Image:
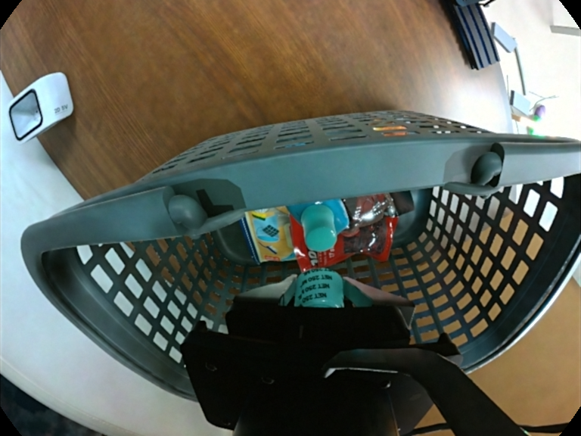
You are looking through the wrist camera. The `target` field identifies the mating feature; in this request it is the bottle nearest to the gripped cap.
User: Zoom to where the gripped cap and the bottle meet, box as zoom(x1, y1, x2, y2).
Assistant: zoom(260, 210, 370, 320)
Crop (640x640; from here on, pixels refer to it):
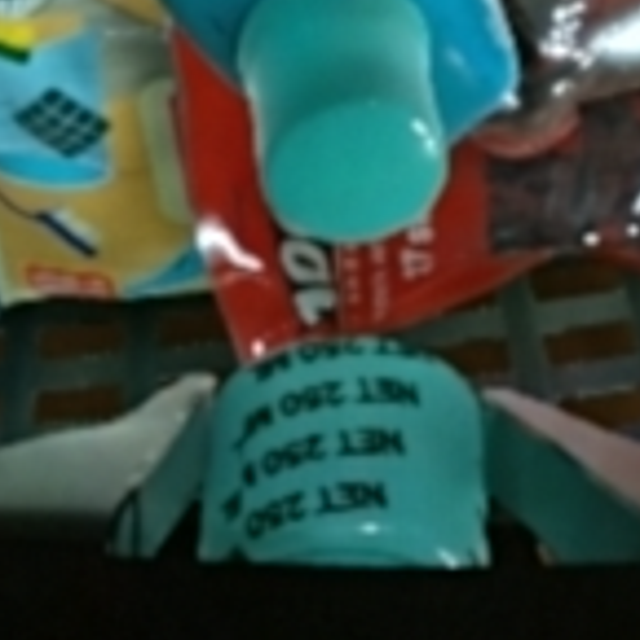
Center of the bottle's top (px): (354, 177)
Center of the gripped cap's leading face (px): (344, 422)
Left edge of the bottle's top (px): (262, 190)
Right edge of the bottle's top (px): (446, 164)
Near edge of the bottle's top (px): (345, 104)
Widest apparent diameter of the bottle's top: 185 px
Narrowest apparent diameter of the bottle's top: 139 px
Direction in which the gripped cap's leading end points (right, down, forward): [0.09, -0.56, 0.82]
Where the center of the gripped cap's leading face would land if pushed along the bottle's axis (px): (326, 270)
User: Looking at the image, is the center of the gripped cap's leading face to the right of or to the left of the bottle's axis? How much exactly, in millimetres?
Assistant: Left, 5.4 mm
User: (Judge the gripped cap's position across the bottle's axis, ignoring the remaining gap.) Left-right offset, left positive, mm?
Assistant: 5.4 mm
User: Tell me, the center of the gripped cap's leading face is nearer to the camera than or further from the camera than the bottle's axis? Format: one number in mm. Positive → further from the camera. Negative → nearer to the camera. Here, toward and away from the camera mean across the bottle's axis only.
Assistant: 15.9
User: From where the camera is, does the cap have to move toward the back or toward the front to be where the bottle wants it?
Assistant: front
